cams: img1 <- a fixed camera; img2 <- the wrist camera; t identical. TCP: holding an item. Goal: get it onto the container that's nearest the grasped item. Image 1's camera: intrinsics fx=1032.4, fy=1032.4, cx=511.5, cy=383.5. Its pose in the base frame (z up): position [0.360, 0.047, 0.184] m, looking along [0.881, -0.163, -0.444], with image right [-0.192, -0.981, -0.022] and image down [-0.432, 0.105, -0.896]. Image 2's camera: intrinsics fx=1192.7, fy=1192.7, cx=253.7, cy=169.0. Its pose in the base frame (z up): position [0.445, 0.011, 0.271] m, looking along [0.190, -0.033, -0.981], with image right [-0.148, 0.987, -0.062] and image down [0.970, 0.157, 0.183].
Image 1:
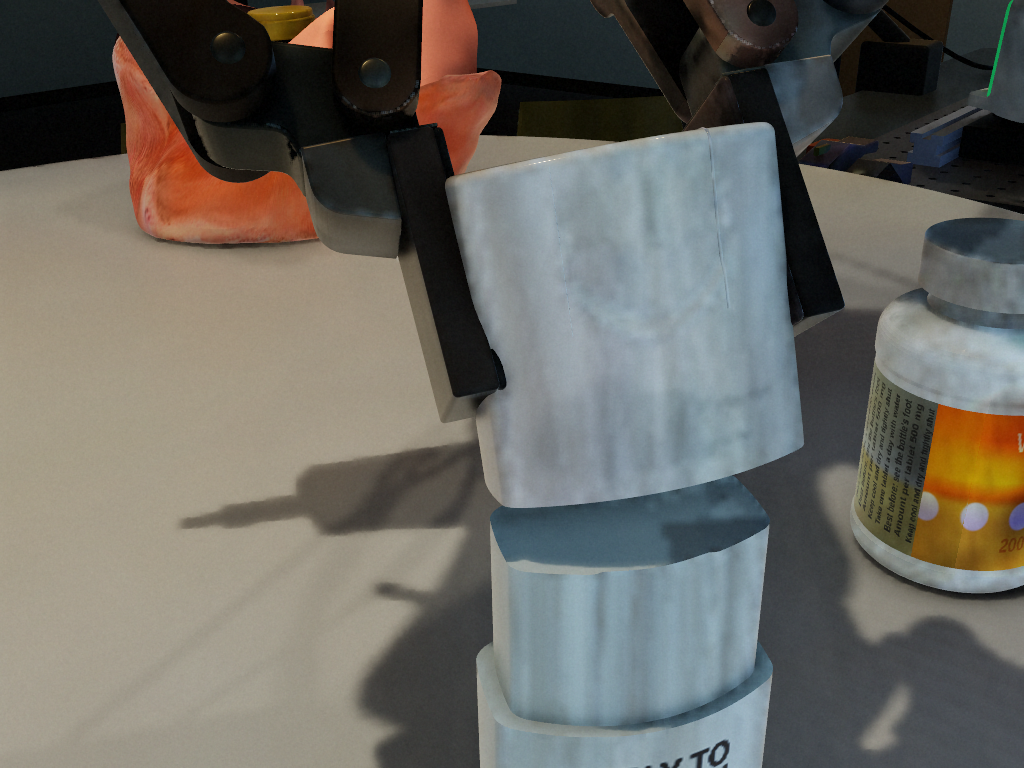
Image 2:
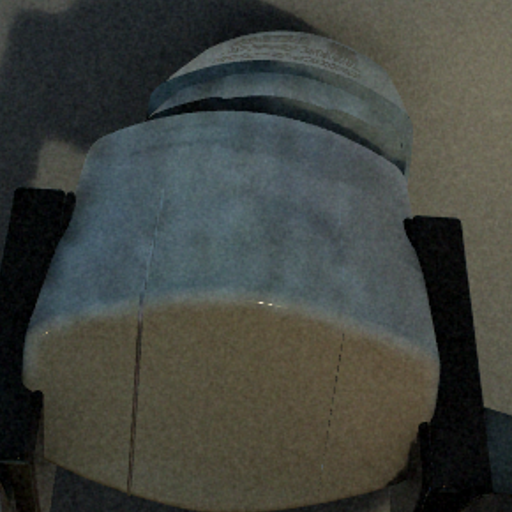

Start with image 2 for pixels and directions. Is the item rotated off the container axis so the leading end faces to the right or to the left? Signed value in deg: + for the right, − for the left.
-3
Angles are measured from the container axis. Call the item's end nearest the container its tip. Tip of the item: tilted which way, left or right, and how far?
3° to the left
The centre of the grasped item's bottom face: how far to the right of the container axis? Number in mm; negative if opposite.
-3
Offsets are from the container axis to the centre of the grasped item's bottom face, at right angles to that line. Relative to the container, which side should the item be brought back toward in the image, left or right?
Right
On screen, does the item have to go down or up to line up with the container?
Up
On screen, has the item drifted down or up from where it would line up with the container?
Down
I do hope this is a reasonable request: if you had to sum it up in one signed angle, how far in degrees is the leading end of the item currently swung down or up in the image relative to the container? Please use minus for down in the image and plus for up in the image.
+16°
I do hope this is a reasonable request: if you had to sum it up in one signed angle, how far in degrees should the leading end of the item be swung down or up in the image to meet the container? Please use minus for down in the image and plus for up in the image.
-16°
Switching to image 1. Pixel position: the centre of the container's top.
[628, 515]
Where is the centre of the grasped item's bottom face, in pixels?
[641, 463]
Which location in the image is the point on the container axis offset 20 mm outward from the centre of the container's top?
[632, 392]
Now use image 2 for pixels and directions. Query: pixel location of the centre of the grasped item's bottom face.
[243, 208]
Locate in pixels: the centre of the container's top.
[268, 182]
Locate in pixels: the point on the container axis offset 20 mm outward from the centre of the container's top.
[260, 212]
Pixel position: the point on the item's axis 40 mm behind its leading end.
[236, 382]
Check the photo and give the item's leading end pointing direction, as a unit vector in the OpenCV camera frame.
[0.01, -0.45, 0.89]
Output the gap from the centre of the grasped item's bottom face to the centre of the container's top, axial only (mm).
7 mm
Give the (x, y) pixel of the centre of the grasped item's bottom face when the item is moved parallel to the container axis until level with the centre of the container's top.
[246, 199]
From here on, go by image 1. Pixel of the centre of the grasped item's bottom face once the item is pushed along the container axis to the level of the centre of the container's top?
[640, 502]
